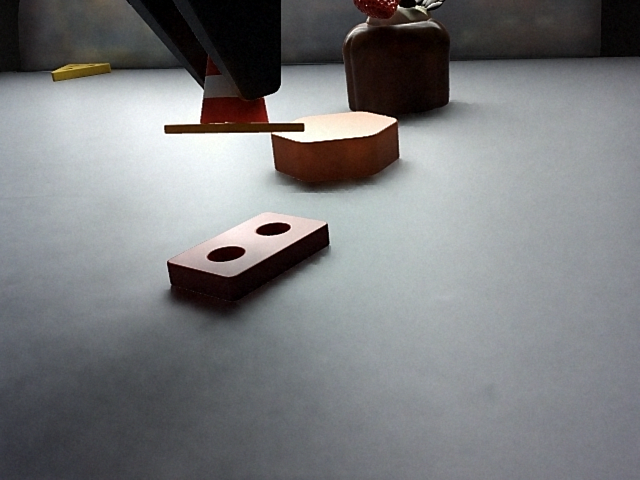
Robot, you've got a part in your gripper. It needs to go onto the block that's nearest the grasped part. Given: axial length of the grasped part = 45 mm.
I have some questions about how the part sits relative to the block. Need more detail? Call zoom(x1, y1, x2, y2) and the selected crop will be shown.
zoom(60, 60, 370, 370)
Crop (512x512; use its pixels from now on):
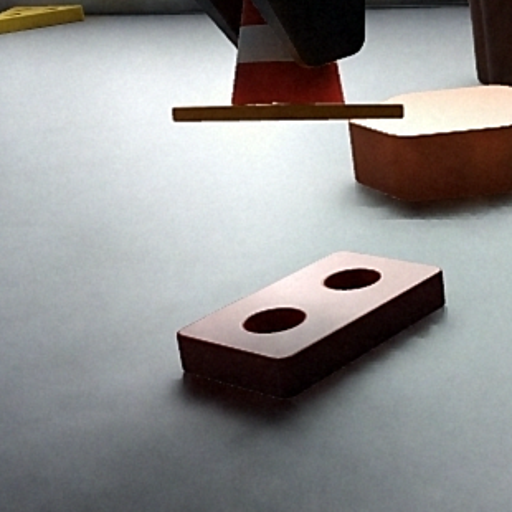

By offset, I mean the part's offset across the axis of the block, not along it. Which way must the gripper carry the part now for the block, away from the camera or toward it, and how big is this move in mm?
Toward the camera, 7.0 mm.

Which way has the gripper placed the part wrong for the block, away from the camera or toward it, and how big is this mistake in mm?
Away from the camera, 7.0 mm.

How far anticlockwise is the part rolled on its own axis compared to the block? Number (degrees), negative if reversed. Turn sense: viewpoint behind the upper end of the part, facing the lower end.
-7

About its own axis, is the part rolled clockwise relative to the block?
yes

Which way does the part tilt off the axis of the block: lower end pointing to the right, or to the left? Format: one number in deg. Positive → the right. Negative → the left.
-6

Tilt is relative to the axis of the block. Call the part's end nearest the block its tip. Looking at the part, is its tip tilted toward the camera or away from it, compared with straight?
toward

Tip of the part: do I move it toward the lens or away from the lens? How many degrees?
Away from the lens, 12°

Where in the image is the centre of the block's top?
[314, 298]

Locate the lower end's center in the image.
[288, 120]

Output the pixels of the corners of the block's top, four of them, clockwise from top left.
[169, 333], [337, 248], [446, 266], [284, 361]

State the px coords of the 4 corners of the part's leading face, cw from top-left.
[169, 122], [298, 120], [407, 119], [276, 121]

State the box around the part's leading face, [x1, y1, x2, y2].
[169, 119, 407, 122]

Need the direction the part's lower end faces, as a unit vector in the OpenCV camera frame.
[0.01, 0.99, 0.15]

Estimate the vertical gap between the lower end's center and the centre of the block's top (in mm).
29.5 mm

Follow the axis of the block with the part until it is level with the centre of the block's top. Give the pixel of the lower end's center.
[311, 284]

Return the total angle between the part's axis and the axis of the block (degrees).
14°
